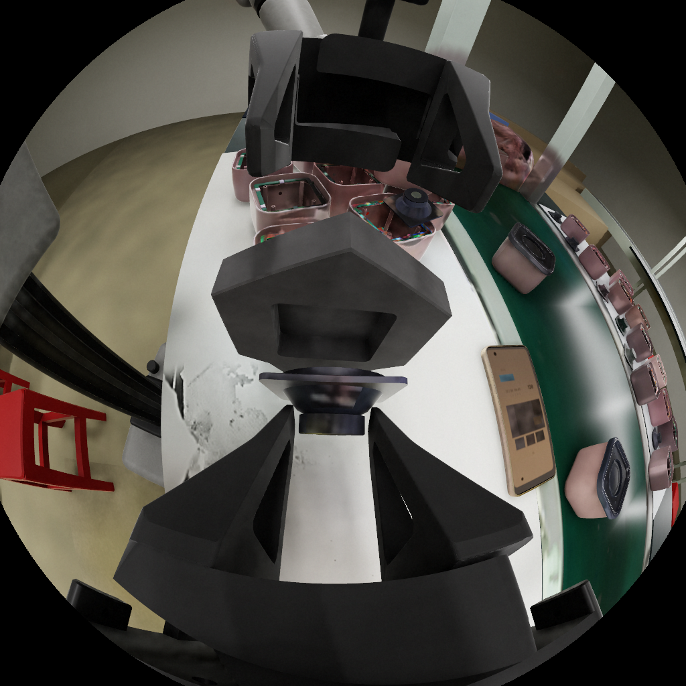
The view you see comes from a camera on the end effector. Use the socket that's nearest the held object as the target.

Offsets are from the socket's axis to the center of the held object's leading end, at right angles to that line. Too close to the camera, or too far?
Too close.
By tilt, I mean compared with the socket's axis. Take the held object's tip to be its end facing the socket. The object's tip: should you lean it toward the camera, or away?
away
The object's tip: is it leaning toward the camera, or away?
toward
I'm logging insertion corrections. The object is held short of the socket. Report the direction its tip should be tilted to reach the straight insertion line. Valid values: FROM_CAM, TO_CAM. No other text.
FROM_CAM
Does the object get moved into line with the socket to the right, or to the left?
left
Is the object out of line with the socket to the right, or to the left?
right
